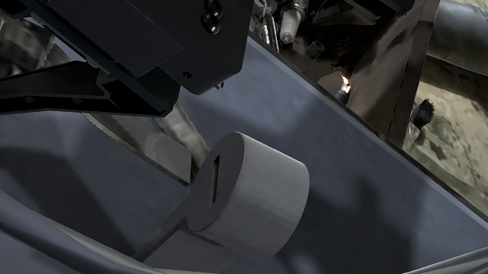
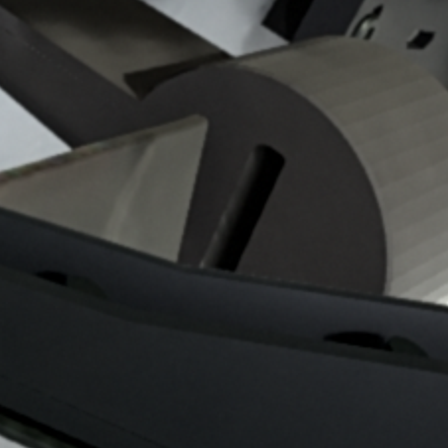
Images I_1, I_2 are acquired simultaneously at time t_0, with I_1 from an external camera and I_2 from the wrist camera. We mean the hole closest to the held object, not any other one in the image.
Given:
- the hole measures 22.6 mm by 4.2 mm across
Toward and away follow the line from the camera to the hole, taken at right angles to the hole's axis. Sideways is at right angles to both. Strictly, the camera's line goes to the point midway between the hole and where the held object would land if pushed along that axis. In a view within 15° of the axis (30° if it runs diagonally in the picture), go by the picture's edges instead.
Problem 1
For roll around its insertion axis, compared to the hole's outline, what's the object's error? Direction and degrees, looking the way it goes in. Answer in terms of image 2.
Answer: Counterclockwise 13°
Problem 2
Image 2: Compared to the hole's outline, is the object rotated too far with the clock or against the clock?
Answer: against
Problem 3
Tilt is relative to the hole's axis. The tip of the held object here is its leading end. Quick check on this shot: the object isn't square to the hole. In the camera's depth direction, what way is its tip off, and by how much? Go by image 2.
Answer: Away from the camera, 4°
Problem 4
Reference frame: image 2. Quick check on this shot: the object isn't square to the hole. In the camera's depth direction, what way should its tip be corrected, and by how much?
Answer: Toward the camera, 4°
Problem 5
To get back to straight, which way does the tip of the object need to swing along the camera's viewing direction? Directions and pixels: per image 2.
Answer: Toward the camera
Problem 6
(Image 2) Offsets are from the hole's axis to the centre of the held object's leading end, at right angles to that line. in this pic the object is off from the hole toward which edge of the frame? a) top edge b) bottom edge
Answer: a
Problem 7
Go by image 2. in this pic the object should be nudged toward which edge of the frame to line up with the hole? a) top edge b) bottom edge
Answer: b
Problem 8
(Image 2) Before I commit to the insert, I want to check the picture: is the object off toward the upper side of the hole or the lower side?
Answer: It's off toward the upper side in the picture.
